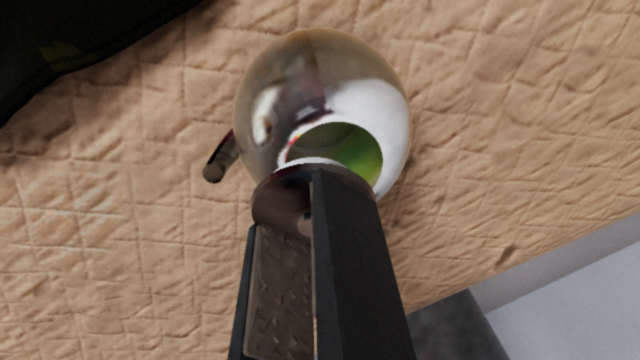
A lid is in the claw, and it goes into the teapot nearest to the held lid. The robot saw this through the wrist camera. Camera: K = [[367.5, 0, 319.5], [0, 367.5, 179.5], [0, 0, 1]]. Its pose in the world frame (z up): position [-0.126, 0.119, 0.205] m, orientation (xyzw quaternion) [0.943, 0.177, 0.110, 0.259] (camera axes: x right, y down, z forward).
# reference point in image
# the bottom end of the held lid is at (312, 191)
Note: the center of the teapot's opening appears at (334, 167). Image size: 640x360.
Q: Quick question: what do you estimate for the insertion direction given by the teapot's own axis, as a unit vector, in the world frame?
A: [0.00, 0.00, -1.00]
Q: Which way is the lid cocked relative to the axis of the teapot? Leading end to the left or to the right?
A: right
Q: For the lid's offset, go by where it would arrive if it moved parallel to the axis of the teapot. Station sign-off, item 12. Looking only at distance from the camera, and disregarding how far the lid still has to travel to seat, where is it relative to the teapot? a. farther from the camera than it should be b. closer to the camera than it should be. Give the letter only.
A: a
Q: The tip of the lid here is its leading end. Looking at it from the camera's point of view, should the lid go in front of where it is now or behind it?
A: front
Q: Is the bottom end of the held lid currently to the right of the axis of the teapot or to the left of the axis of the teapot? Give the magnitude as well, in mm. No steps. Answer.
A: left, 10.3 mm
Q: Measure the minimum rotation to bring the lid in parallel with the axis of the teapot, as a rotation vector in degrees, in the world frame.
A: [-14, -1, 0]
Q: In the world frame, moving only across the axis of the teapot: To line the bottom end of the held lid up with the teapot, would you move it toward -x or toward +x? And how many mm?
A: +x, 6.9 mm
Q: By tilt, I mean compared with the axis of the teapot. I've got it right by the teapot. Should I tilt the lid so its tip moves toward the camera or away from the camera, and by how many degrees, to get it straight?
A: Tip away from the camera, 12°
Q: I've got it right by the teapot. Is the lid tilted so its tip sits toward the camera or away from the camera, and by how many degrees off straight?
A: Tip toward the camera, 12°
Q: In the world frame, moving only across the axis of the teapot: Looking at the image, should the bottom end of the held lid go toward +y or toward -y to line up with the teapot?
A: +y
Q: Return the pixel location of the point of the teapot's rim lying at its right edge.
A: (382, 156)
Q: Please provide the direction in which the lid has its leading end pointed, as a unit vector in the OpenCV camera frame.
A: [-0.04, -0.71, 0.71]
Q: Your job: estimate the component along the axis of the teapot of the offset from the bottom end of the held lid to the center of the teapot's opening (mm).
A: 9.0 mm
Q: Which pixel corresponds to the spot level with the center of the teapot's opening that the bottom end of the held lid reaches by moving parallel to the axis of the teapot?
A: (310, 179)
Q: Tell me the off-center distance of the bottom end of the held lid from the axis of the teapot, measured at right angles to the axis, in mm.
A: 10.7 mm
